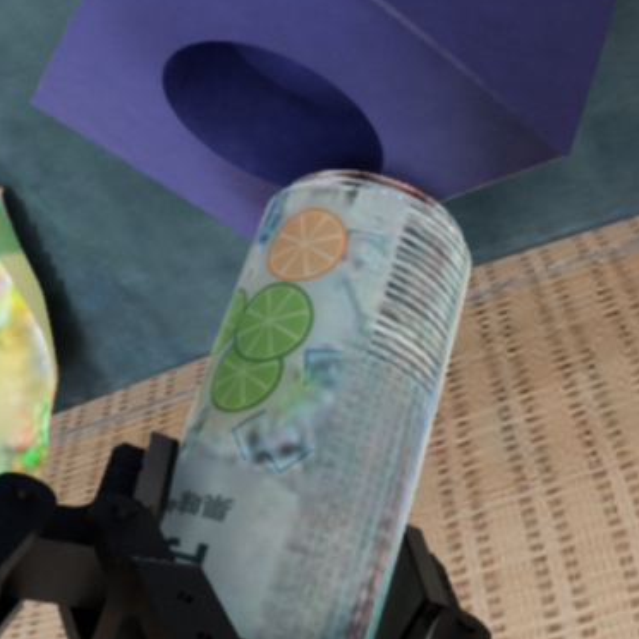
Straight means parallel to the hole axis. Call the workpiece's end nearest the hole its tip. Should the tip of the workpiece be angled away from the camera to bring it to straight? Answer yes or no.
no
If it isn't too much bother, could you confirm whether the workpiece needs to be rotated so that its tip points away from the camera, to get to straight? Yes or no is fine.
No
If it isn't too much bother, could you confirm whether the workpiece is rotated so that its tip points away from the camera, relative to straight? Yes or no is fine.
Yes
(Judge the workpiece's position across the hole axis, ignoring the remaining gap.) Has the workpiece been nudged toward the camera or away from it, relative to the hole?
Away from it
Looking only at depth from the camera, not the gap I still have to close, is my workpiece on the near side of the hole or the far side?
It's on the far side.
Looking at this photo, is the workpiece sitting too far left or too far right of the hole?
It's sitting too far right.
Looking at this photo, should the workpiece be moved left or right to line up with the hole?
It should be moved left.
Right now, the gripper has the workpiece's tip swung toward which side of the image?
Left
